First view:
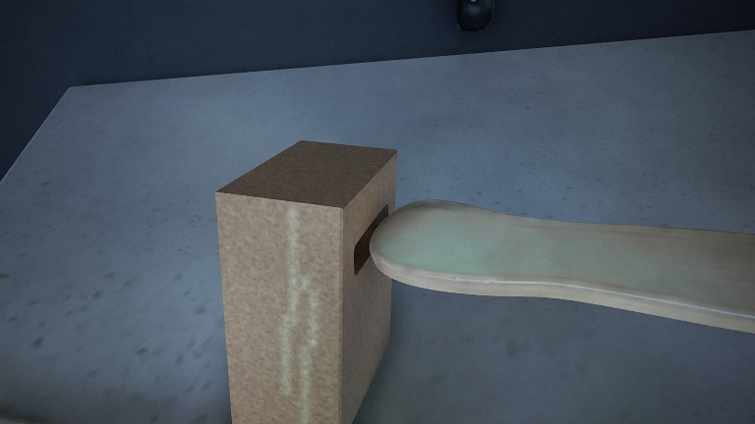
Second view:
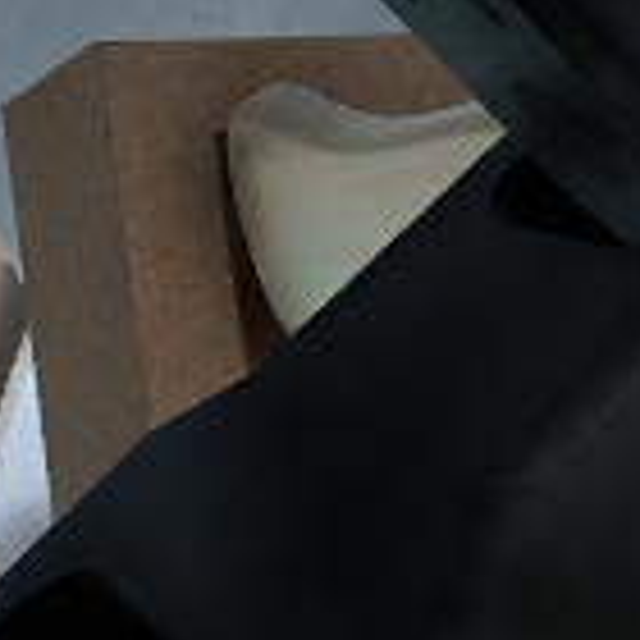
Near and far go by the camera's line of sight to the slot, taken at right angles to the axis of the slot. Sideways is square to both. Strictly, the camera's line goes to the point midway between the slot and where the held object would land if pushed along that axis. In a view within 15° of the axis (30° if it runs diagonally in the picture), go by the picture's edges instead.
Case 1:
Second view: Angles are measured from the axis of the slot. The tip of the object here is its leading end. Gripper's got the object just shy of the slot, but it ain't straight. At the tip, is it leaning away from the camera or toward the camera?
Away

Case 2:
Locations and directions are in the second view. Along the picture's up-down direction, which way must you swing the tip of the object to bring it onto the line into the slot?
Downward

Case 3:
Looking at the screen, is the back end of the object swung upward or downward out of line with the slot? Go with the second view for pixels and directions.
downward

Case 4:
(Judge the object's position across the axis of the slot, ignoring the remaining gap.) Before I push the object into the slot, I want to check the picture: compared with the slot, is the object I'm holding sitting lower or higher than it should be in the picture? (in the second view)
higher

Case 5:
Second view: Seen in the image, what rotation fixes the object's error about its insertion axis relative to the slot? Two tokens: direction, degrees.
clockwise 15
